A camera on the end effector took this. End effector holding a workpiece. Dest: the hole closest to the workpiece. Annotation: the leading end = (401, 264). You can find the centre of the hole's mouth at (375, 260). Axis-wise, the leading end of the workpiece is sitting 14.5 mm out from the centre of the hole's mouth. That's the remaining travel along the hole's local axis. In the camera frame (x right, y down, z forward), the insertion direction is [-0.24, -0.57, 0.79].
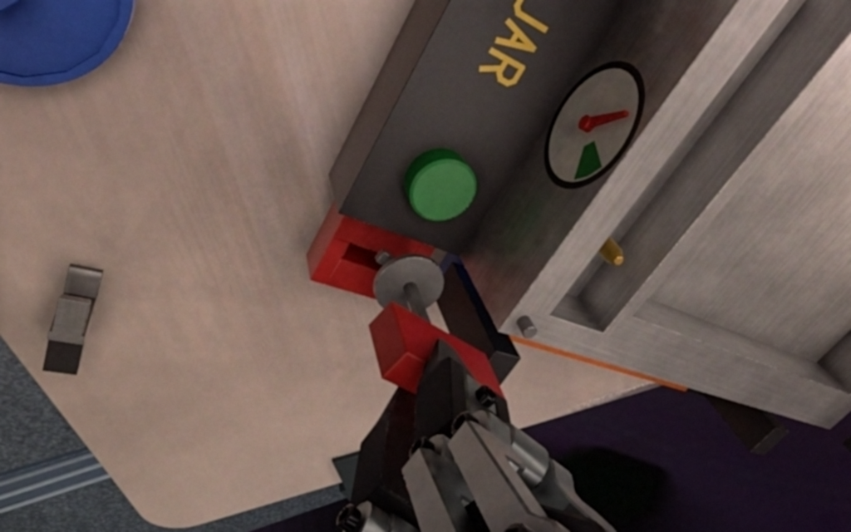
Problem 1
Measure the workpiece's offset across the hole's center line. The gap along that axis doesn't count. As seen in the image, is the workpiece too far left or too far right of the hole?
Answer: Too far right

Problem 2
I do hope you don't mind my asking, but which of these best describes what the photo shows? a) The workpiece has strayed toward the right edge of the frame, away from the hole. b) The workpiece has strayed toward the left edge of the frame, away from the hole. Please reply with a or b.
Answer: a

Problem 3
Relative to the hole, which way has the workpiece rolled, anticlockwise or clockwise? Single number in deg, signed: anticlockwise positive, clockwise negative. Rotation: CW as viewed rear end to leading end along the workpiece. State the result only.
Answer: -13

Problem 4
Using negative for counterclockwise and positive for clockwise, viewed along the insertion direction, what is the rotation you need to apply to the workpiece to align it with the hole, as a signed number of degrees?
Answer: -13°

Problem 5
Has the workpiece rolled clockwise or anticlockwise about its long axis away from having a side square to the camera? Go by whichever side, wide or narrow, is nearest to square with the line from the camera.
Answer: anticlockwise

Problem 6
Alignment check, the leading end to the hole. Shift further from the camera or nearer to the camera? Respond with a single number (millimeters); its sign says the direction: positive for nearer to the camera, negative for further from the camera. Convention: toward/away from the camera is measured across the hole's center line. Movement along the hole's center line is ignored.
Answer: -4.9

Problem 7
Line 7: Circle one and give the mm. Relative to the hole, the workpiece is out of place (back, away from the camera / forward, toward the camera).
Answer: Forward, toward the camera, 4.9 mm

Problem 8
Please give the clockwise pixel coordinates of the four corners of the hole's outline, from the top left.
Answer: (350, 243), (408, 262), (399, 277), (341, 258)

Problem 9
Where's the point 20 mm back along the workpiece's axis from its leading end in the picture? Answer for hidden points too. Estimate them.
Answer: (412, 295)

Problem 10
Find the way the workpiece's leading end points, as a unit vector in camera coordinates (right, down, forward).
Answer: [-0.24, -0.56, 0.79]

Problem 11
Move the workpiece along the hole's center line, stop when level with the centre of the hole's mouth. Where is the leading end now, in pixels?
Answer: (393, 244)
